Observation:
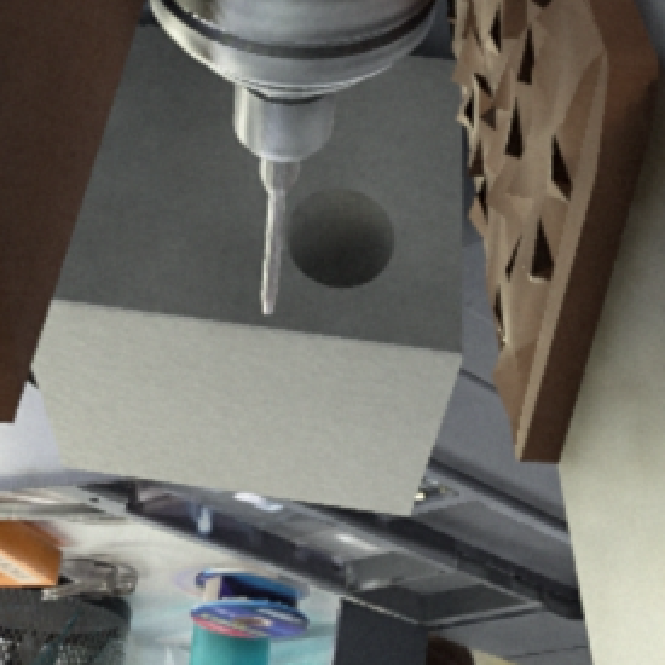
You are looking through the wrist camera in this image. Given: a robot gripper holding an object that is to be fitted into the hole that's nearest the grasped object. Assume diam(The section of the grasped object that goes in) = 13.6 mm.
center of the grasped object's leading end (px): [268, 312]
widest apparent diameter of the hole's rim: 110 px
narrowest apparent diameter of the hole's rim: 99 px
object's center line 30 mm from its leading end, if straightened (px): [274, 156]
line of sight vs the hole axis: 29°
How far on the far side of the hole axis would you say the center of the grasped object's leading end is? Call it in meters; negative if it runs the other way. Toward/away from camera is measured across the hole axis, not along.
-0.018
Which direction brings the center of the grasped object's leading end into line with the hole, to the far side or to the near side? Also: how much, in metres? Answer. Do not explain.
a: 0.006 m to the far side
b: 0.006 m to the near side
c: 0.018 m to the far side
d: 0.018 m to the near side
c
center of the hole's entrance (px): [340, 236]
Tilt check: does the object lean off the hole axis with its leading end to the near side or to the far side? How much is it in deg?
near side, 12°
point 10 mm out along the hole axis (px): [345, 194]
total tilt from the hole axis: 12°
